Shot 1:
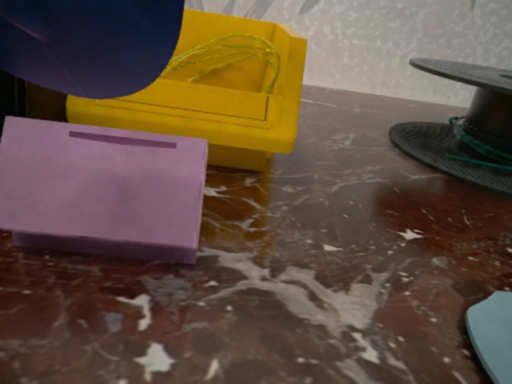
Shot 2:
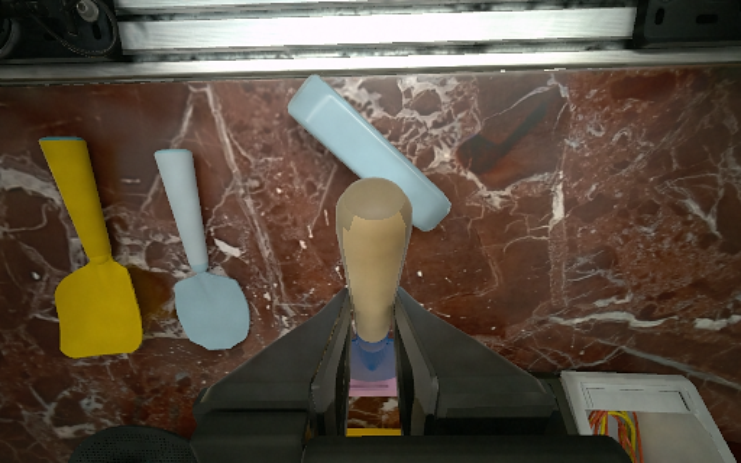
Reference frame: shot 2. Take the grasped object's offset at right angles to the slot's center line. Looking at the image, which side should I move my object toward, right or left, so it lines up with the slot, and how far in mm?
Left, 3.0 mm

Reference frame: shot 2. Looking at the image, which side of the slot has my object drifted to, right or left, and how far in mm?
Right, 3.0 mm

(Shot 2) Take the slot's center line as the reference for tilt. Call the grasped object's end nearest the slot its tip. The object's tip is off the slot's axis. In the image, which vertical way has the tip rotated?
Up

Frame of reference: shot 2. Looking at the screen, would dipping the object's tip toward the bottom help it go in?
Yes

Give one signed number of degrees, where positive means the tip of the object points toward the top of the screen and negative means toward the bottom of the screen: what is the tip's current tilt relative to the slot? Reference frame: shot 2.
2.2

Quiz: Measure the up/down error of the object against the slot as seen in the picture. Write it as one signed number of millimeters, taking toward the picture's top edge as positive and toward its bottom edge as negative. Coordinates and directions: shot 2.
-4.0 mm
